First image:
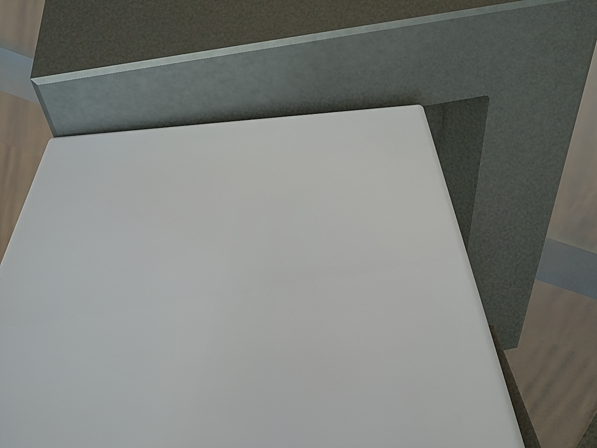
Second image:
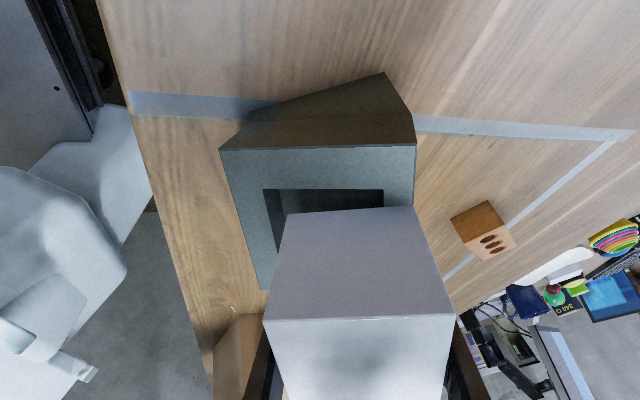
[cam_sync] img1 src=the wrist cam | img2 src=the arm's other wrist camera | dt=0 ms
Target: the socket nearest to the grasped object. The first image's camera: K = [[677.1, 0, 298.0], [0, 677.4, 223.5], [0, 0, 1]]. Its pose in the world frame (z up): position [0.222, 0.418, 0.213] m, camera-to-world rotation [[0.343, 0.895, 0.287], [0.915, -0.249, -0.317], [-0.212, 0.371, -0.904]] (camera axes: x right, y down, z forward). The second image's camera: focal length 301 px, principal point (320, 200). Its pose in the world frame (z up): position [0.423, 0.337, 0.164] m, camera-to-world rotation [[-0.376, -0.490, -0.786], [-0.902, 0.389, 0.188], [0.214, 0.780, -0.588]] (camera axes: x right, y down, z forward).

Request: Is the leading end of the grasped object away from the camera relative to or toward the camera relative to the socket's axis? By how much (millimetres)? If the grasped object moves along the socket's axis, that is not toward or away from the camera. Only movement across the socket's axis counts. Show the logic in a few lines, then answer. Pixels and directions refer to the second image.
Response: The second image: leading end at (352, 255), socket at (326, 237)
The first image: leading end at (257, 250), socket at (329, 245)
Let g be the gap along the axis, d the offset away from the second image's camera, and s the offset to the right in the second image
s ≈ 17.3 mm
In the second image it looks 5.8 mm out along the axis: 0.65 g + 0.76 d - 0.06 s = 5.8
In the first image it looks -3.2 mm out along the axis: 0.73 g - 0.63 d - 0.26 s = -3.2
Solving: g = 5.5 mm, d = 4.3 mm
So: away, 4.3 mm
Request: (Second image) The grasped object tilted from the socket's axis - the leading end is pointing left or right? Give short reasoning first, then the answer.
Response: Leading end at (352, 255)
50 mm back along its center line: (358, 335)
If it were straight, that would be at (341, 334)
The difference has a component of 17.0 px right
At about 2.33 px/mm, that's 17.0 / 2.33 = 7.3 mm
Its tail end leans asin(7.3 / 50) = 8° that way, so its leading end points left
So: left
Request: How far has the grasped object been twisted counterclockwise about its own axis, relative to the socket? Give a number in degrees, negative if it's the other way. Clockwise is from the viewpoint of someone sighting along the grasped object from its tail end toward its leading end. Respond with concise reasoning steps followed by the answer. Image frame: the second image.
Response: Across its leading end, its midline runs from (297, 259) to (410, 252)
Matched to the socket, that would run from (296, 258) to (410, 253)
So it's rolled about 1° counterclockwise
So: 1
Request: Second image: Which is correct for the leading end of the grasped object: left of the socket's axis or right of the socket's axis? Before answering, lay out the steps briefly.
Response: Leading end at (352, 255), socket at (326, 237)
Gap along the axis ≈ 5.5 mm
Pushed straight in, it lands at (353, 249)
Its miss has a component of 29.6 px right
Scale that way ≈ 1.71 px/mm
Offset = 29.6 / 1.71 = 17.3 mm
So: right
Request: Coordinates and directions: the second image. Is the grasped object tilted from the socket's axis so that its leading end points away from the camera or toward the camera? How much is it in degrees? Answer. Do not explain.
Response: away, 1°
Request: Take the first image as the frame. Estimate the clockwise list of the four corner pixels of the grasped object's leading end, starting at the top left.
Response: (48, 136), (423, 102), (411, 334), (139, 356)
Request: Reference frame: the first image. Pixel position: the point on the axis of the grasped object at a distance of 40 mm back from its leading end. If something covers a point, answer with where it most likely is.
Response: (255, 426)
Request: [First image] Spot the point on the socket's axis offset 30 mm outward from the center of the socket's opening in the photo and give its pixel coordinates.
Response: (362, 355)
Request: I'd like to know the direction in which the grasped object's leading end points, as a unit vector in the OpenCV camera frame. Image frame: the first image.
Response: [-0.03, -0.69, 0.73]
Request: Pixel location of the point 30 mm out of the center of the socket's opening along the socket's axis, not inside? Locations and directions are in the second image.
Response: (315, 275)
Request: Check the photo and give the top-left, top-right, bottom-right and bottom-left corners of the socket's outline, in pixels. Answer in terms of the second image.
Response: (262, 188), (383, 189), (383, 281), (282, 274)
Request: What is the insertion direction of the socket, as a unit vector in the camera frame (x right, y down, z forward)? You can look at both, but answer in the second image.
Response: [0.19, -0.53, 0.83]
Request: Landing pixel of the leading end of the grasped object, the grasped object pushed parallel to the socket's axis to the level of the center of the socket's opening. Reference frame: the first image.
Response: (254, 232)
